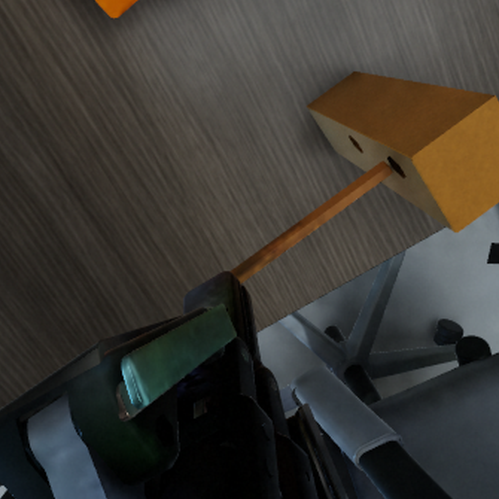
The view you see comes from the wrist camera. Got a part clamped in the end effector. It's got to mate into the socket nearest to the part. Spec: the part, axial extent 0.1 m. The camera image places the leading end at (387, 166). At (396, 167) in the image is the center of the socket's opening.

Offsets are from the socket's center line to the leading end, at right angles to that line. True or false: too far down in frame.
False

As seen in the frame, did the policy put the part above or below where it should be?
Above

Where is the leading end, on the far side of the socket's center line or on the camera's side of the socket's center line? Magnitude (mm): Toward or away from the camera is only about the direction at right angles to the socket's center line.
Hard to tell from this view: probably between 6.0 mm to the camera's side and 6.0 mm to the far side. I'd look again from closer, or from another side.

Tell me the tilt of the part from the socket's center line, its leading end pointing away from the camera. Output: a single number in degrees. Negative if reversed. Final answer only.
+3

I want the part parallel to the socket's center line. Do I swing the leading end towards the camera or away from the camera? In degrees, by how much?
3° towards
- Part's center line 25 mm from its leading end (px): (339, 202)
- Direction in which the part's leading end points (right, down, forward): [0.81, -0.58, 0.08]
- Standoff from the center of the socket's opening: 3.5 mm
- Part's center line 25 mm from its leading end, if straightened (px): (339, 202)
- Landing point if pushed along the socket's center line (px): (394, 161)
